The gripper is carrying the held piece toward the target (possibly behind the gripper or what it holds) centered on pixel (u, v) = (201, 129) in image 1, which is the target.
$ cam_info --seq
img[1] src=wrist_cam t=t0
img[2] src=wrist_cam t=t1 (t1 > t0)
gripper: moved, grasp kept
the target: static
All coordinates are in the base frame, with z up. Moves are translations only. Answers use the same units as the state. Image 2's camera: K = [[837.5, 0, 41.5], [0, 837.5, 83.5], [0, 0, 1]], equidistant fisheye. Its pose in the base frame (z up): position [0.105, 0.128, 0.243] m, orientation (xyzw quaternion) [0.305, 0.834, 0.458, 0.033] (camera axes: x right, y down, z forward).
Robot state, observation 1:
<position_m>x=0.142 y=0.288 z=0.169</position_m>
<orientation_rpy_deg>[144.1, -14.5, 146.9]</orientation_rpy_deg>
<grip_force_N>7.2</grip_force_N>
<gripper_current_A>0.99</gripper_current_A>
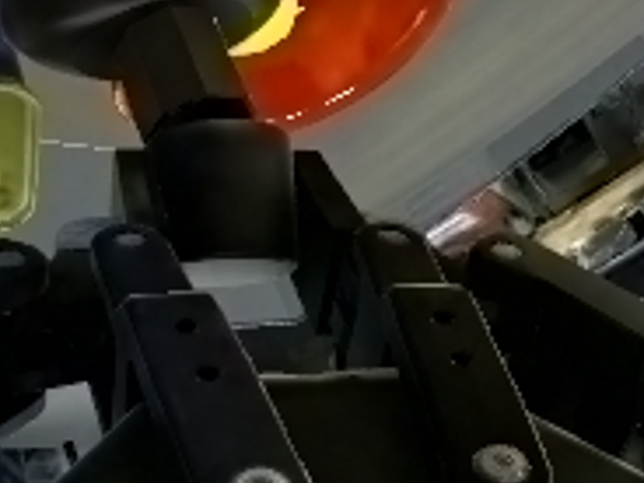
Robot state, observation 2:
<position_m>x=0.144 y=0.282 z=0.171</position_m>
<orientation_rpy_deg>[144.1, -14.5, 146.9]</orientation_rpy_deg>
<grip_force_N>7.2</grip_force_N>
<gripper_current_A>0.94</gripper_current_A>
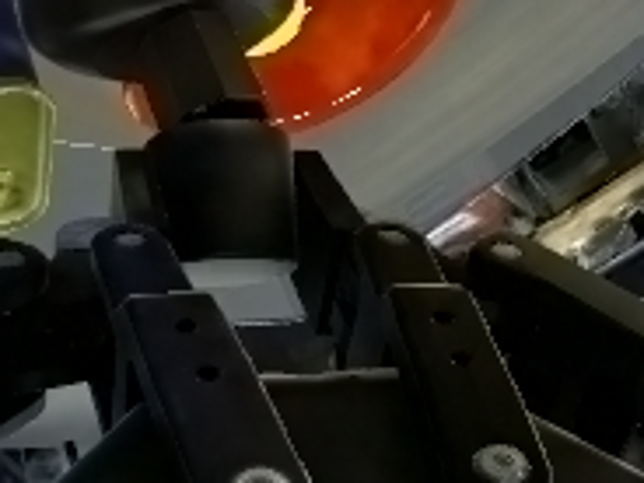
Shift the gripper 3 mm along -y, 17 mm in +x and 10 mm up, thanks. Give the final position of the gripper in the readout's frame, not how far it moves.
x=0.161 y=0.279 z=0.181
